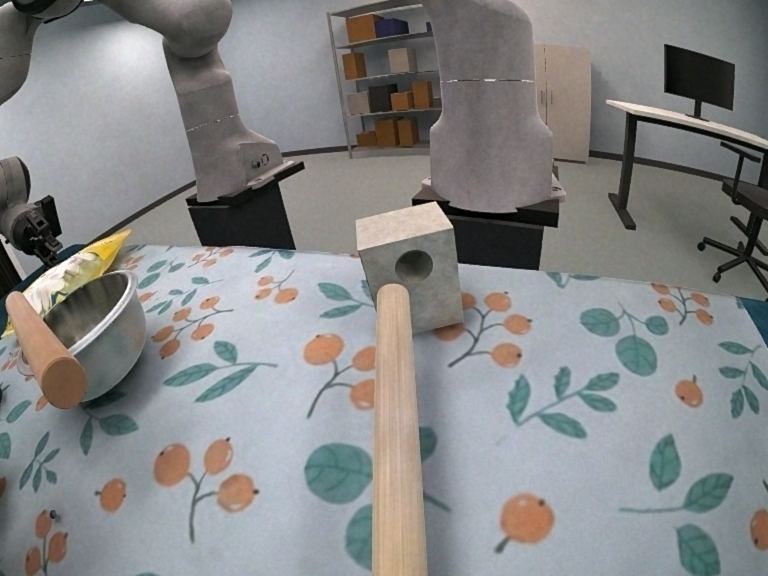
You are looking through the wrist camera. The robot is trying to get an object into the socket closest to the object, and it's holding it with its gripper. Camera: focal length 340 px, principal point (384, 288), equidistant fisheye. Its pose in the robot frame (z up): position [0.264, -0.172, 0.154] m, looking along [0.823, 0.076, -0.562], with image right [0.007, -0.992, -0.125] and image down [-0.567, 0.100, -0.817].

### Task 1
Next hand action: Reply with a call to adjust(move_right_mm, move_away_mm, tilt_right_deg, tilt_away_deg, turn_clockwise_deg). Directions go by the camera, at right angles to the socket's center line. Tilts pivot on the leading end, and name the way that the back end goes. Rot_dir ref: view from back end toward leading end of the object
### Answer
adjust(15.5, -3.3, 7, -3, 0)
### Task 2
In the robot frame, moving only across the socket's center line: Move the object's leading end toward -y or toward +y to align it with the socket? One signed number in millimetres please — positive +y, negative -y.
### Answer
-14.8
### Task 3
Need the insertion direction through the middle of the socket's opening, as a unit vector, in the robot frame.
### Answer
[0.99, 0.11, 0.00]
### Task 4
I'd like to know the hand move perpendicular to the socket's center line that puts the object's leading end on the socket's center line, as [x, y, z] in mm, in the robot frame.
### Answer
[1.6, -14.8, 5.3]
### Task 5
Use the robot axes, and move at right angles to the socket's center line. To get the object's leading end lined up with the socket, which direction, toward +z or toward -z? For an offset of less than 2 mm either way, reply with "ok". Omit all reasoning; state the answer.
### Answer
+z
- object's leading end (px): (392, 295)
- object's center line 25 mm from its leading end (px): (393, 328)
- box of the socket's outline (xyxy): [395, 249, 433, 283]
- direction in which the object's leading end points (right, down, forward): [0.00, -0.62, 0.79]
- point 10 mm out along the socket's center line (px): (417, 276)
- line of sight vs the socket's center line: 32°
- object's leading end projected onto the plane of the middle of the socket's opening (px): (389, 278)
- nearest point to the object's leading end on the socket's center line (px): (419, 282)
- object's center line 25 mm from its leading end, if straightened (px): (399, 325)
